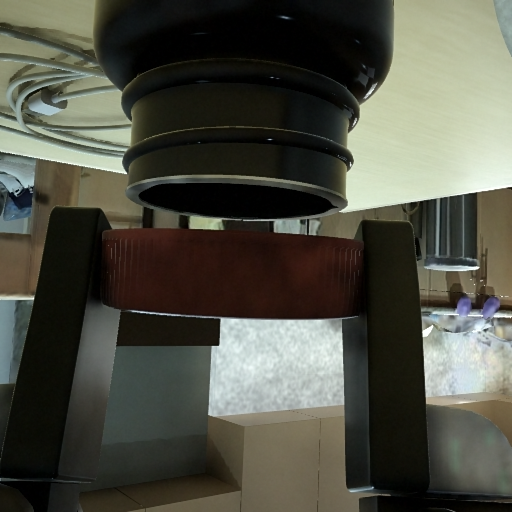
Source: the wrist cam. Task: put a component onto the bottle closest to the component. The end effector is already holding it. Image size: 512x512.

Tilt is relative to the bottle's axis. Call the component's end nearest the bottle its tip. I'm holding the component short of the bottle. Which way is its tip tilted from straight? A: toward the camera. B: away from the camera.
A

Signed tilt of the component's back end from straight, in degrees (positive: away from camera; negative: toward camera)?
+4°

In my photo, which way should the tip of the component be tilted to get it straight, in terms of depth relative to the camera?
Away from the camera
